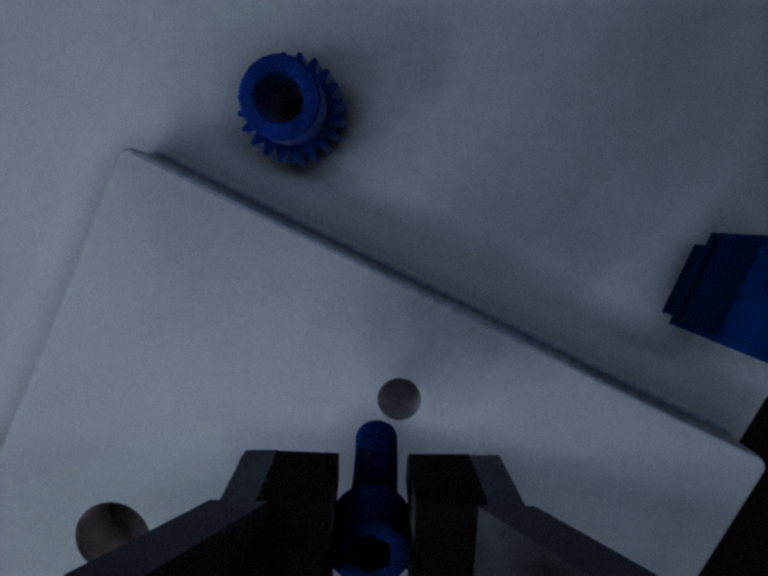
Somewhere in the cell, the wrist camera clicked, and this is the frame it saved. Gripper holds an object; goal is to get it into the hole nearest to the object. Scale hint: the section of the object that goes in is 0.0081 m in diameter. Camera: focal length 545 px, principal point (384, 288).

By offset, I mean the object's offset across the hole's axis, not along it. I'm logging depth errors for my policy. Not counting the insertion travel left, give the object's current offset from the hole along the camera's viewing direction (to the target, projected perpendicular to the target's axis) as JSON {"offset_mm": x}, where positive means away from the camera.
{"offset_mm": 3.9}
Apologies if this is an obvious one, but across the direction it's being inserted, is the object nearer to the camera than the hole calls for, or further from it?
further
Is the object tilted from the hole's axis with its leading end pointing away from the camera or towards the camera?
towards
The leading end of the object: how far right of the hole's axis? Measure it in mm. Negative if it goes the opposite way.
-4.0
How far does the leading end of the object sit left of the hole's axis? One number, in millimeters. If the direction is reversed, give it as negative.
4.0
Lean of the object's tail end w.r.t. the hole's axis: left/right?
right
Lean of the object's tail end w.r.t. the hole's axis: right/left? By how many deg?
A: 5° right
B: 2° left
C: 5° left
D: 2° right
D
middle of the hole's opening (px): (399, 399)
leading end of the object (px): (376, 435)
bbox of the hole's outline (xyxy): [378, 378, 420, 419]
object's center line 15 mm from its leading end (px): (373, 490)
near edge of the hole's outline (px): (401, 378)
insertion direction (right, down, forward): [0.04, -0.13, 0.99]
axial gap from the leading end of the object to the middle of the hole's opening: 11.1 mm
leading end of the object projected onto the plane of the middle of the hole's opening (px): (379, 415)
